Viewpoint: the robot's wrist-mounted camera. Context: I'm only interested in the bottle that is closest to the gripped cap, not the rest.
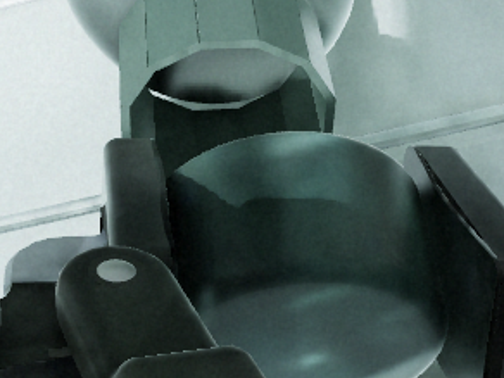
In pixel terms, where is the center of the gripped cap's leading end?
(280, 207)
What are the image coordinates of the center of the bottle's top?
(226, 123)
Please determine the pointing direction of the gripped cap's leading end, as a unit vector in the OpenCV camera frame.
[0.00, -0.68, 0.74]
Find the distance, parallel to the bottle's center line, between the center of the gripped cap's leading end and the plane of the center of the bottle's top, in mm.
15.6 mm
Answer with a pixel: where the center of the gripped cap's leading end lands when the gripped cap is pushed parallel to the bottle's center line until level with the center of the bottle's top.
(267, 131)
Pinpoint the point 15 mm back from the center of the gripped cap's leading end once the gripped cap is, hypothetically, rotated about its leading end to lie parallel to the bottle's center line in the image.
(295, 291)
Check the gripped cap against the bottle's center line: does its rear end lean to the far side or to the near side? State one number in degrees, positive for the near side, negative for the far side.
-5
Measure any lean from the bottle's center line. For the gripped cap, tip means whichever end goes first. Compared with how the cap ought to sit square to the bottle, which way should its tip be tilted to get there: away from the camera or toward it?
Away from the camera
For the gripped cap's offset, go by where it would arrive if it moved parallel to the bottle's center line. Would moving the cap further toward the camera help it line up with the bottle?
Yes
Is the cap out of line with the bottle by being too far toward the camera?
No
